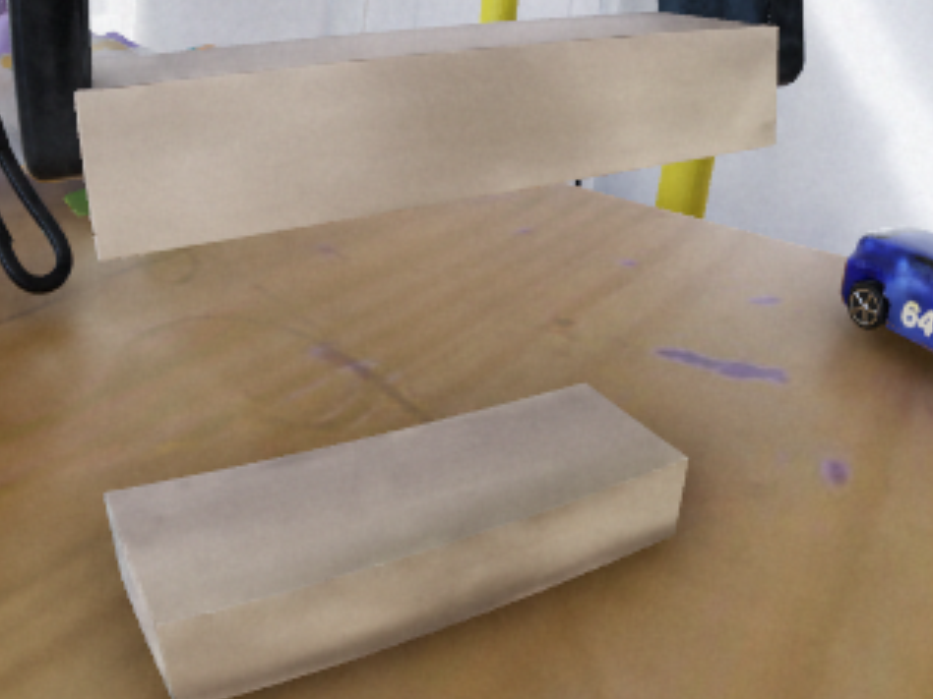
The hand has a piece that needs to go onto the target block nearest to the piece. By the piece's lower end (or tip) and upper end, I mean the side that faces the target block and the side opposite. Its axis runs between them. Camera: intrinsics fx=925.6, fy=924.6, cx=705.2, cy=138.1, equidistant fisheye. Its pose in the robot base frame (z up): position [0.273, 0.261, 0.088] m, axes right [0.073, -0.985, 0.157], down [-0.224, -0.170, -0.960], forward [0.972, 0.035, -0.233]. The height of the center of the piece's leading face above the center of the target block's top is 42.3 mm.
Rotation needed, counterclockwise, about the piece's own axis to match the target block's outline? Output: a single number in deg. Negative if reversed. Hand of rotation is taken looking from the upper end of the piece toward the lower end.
7
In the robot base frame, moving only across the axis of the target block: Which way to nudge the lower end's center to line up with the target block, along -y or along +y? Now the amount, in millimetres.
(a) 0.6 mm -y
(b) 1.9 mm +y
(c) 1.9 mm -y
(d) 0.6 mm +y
b
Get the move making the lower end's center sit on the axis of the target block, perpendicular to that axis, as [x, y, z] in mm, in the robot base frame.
[-0.2, 1.9, 0.0]
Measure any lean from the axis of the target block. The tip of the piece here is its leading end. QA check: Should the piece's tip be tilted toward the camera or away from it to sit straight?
The tip should be tilted 3° away from the camera.
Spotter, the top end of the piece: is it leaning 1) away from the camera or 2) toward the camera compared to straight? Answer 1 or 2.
1
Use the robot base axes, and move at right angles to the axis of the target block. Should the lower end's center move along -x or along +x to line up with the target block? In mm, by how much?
0.2 mm -x
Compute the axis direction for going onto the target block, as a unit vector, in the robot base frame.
[0.00, 0.00, -1.00]
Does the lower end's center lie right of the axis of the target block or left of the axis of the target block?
Right
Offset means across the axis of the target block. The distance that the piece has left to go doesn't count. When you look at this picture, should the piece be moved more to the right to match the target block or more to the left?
left
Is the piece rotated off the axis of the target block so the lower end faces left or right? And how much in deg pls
8° right
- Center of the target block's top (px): [410, 484]
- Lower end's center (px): [441, 171]
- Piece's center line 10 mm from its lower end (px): [436, 80]
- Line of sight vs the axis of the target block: 53°
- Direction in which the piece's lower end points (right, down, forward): [-0.01, 0.98, 0.22]
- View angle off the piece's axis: 76°
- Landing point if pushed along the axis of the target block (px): [425, 487]
